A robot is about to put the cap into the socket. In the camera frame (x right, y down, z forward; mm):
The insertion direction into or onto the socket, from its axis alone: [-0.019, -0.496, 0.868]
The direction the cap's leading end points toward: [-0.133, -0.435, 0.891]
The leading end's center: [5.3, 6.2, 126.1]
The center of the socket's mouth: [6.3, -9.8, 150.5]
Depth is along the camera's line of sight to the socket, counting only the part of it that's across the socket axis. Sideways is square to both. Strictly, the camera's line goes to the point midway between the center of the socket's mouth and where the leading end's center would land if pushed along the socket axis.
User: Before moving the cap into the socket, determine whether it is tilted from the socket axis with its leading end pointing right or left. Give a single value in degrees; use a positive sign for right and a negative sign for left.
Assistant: -7

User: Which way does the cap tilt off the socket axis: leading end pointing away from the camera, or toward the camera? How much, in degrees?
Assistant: 3 degrees away

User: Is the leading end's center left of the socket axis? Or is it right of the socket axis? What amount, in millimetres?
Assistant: 1.7 mm left

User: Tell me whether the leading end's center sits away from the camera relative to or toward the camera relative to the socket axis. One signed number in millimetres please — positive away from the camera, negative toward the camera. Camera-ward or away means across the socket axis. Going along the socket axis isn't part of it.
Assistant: +1.5
